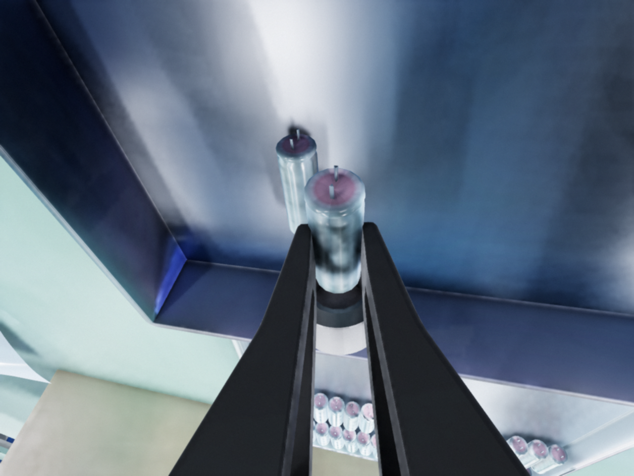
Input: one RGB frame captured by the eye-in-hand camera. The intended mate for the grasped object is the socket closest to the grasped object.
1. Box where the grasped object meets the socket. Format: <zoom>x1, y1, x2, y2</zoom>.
<zoom>230, 110, 480, 360</zoom>
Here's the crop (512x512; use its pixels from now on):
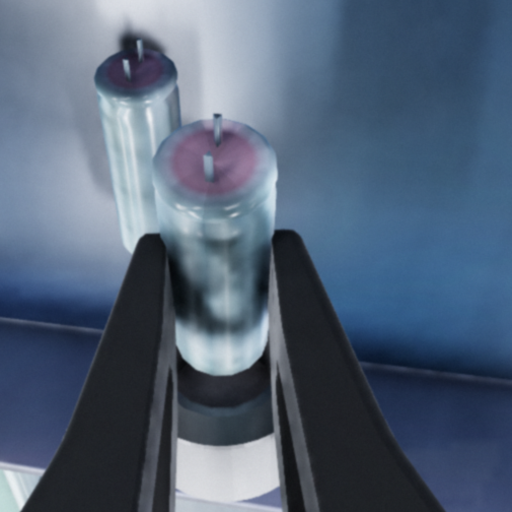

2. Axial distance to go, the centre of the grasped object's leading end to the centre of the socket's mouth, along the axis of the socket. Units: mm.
3 mm

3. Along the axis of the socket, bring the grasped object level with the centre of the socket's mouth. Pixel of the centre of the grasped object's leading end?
(222, 346)

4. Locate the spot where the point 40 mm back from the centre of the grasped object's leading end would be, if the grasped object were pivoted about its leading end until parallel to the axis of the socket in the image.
(206, 129)

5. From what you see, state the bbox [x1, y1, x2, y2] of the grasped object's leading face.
[176, 296, 267, 378]

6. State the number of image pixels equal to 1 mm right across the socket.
6.8

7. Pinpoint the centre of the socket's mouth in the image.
(221, 358)

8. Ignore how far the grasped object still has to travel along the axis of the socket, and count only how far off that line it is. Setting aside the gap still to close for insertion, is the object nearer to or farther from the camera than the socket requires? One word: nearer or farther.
farther

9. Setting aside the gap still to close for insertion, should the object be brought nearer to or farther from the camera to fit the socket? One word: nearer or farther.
nearer

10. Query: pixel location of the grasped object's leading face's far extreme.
(218, 296)

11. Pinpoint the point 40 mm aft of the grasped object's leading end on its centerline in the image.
(213, 163)

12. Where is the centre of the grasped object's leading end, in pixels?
(221, 336)

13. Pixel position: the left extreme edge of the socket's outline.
(164, 362)

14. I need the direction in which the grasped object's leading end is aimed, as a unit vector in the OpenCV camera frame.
[0.06, 0.54, 0.84]

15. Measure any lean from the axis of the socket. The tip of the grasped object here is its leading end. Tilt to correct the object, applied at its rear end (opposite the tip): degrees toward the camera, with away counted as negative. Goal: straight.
-7°
